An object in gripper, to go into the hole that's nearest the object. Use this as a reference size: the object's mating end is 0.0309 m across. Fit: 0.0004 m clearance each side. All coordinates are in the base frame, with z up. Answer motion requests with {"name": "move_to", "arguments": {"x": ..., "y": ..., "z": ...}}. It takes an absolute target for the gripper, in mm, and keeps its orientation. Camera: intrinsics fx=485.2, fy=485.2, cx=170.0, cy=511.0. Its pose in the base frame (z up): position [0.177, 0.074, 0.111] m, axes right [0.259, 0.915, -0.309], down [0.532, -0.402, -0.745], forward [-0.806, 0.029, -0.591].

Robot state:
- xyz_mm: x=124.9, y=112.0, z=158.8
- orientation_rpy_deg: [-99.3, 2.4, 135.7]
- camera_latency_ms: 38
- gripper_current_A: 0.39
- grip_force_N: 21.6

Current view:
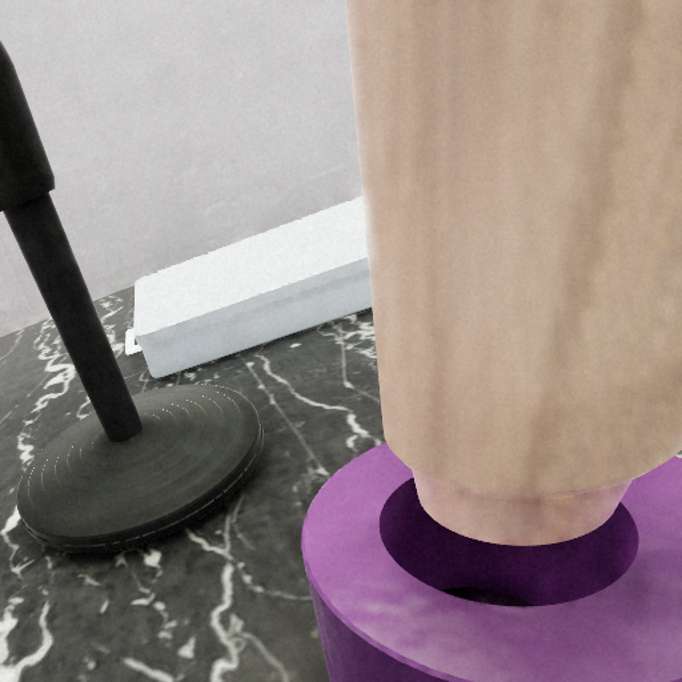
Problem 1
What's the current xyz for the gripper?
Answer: x=124.9, y=112.0, z=158.8
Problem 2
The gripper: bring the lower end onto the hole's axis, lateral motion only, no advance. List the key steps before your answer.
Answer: Now at x=124.9, y=112.0, z=158.8
Move by x=-2.5, y=0.8, z=0.0
x: 124.9 - 2.5 = 122.4
y: 112.0 + 0.8 = 112.8
z: 158.8 + 0.0 = 158.8
So: {"name": "move_to", "arguments": {"x": 122.4, "y": 112.8, "z": 158.8}}
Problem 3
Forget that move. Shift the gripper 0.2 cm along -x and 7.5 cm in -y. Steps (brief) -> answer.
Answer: Now at x=124.9, y=112.0, z=158.8
Move by x=-2.0, y=-75.0, z=0.0
x: 124.9 - 2.0 = 122.9
y: 112.0 - 75.0 = 37.0
z: 158.8 + 0.0 = 158.8
So: {"name": "move_to", "arguments": {"x": 122.9, "y": 37.0, "z": 158.8}}
